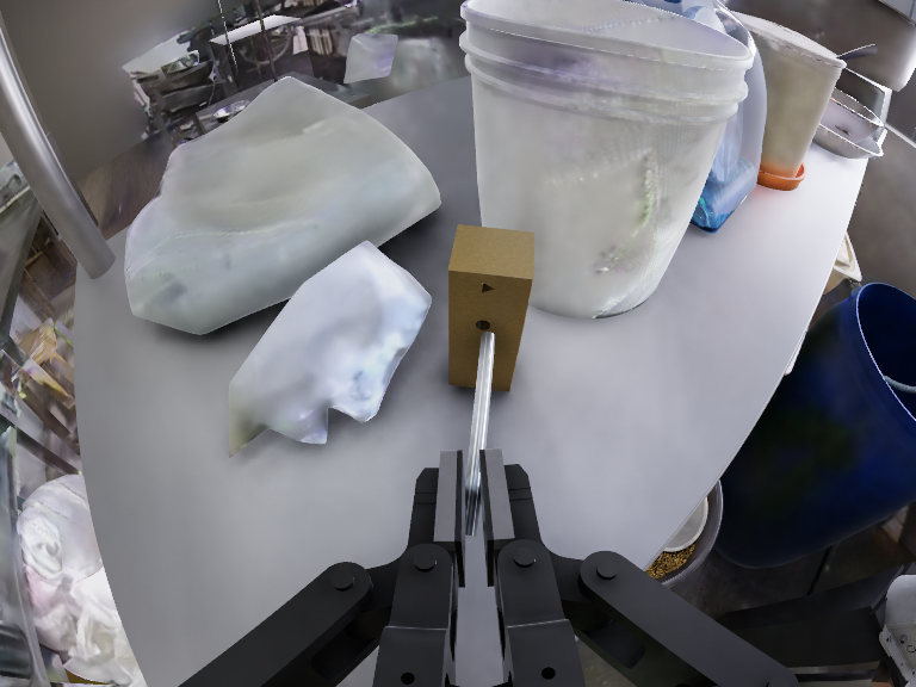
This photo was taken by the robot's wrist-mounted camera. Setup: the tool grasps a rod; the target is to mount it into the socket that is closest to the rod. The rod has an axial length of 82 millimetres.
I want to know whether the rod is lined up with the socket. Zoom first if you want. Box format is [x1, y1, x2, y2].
[410, 300, 530, 420]
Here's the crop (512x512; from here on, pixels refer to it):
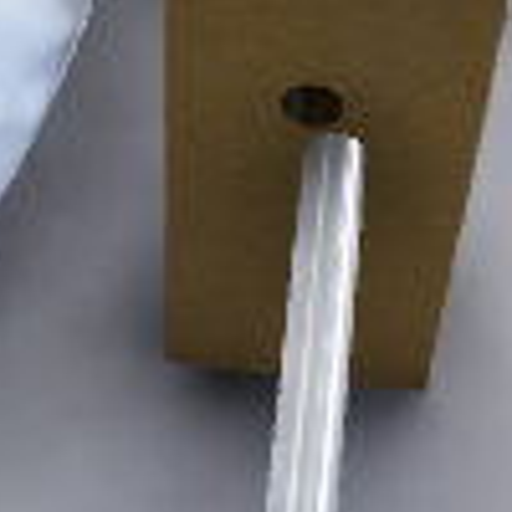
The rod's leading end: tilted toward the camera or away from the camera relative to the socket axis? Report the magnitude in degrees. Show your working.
If it were straight, the rod would be seen about 52° from end-on
It's seen about 52° from end-on
Its back end leans 52 - 52 = 0°
=> 0 deg
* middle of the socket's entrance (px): (312, 105)
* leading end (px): (334, 152)
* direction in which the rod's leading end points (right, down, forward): [0.11, -0.79, 0.60]
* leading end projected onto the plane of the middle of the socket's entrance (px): (338, 121)
